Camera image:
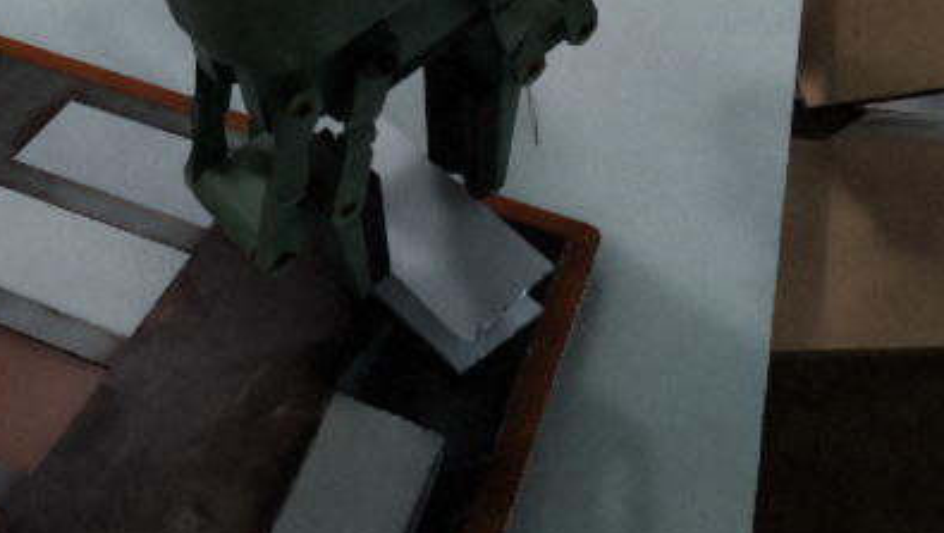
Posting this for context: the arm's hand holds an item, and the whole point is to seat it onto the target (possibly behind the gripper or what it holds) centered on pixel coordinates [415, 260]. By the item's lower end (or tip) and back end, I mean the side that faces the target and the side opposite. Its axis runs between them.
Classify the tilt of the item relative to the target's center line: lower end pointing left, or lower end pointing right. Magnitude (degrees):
6.1° right

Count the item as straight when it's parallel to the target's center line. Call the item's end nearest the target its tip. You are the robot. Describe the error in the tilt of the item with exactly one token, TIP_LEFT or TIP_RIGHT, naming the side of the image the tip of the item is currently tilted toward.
TIP_RIGHT

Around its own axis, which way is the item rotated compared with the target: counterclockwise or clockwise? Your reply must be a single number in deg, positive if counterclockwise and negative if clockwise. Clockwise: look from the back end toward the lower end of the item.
-0.6

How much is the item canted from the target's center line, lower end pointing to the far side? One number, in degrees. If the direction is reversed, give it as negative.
11.7

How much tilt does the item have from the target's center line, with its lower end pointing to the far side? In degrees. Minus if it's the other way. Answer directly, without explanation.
11.7

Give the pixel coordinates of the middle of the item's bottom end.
(419, 223)

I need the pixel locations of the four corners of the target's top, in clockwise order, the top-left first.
(294, 216), (379, 169), (545, 308), (460, 371)

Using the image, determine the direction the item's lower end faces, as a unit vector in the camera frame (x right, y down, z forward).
[0.07, 0.59, 0.81]

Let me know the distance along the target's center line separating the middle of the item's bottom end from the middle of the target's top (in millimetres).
17

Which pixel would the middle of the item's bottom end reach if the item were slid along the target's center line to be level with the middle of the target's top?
(415, 262)
